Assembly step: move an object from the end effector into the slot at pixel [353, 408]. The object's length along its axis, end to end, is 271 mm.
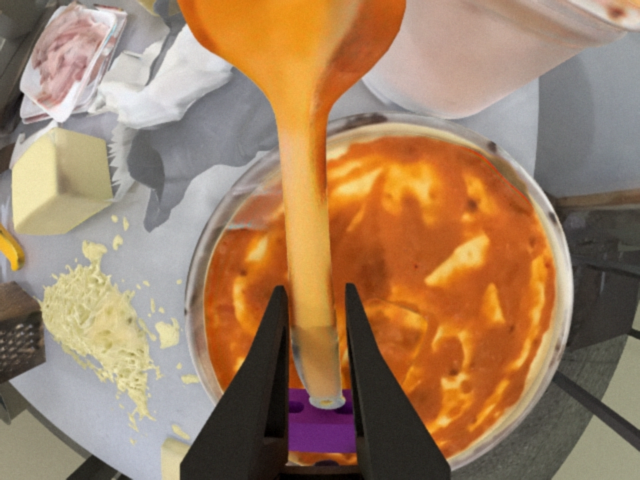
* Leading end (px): x=328, y=407
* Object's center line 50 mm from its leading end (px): x=321, y=368
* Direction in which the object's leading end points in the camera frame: [0.09, 0.84, 0.54]
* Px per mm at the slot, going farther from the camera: 1.2
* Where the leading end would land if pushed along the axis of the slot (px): x=328, y=409
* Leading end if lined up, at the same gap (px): x=353, y=405

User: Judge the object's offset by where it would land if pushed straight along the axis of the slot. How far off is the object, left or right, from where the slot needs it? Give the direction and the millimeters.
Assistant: 15.9 mm left

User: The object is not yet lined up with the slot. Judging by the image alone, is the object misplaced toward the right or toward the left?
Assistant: Toward the left

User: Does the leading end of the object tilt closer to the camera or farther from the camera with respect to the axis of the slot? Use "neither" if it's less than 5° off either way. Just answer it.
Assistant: Farther

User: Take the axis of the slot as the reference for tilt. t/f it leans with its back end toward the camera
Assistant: true
